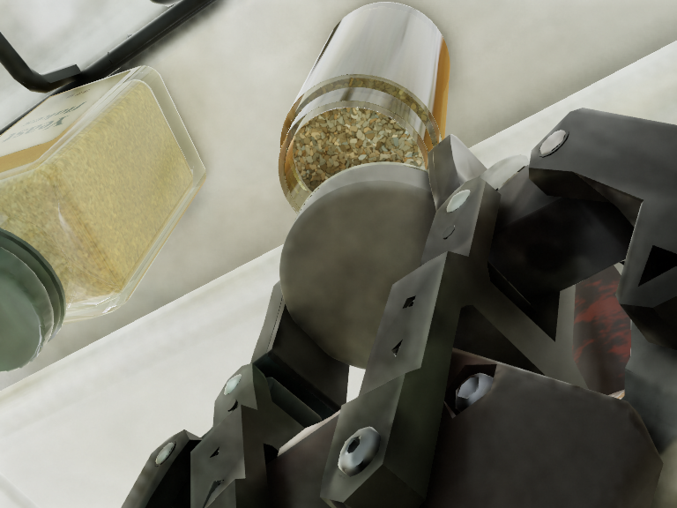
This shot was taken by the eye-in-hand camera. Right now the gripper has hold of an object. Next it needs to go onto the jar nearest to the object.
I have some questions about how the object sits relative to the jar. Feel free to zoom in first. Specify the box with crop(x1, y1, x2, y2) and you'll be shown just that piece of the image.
crop(190, 0, 590, 400)
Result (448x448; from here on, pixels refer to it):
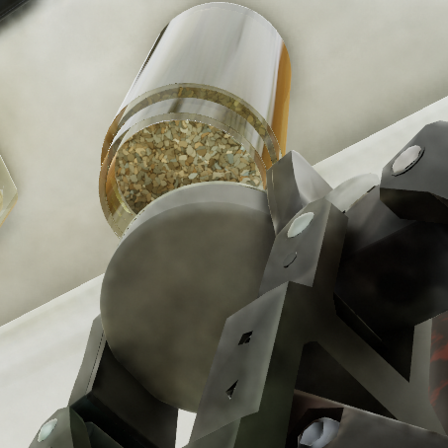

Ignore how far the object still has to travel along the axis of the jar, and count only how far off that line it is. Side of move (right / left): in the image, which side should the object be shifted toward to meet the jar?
Left

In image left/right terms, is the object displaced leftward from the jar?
No

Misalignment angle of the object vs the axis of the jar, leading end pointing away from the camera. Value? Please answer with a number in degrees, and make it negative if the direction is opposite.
8.5

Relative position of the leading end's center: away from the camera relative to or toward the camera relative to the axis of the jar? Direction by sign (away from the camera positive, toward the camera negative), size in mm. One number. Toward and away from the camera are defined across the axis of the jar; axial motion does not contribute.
5.3

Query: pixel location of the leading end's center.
x=221, y=288

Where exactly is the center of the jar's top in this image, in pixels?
x=183, y=196

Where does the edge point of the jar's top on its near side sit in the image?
x=200, y=114

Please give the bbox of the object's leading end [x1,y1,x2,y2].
[111, 180, 334, 385]

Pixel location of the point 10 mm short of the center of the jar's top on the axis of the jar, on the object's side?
x=177, y=216

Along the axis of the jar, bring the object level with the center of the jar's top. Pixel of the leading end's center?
x=231, y=228

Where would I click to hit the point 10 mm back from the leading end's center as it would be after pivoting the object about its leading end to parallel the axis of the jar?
x=216, y=315
